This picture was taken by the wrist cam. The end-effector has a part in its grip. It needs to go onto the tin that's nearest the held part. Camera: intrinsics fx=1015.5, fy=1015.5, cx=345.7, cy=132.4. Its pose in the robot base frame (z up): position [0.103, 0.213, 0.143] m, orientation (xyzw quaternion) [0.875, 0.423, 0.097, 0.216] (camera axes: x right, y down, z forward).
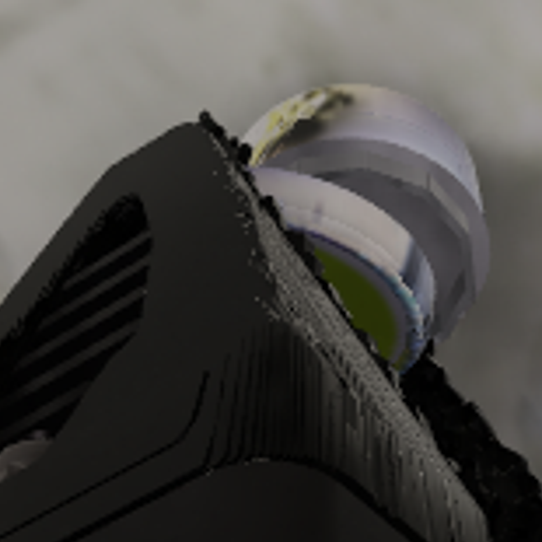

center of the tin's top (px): [351, 277]
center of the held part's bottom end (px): [273, 275]
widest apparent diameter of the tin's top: 249 px
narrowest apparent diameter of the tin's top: 203 px
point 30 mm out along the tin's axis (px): [348, 430]
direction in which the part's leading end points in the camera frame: [0.15, -0.67, 0.72]
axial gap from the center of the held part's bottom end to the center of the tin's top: 9 mm
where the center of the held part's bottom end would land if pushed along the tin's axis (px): [278, 236]
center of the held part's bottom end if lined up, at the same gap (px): [350, 317]
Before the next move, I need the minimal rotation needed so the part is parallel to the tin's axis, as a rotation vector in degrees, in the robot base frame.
[-16, -7, 0]
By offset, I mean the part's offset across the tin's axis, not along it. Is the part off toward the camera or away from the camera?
toward the camera
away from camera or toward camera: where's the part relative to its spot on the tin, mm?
toward camera, 6 mm
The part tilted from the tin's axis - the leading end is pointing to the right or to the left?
right
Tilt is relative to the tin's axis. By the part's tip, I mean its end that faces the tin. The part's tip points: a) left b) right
b
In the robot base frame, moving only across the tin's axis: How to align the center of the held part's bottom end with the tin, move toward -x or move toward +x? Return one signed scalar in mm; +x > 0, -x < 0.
12
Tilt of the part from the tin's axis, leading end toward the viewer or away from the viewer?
toward
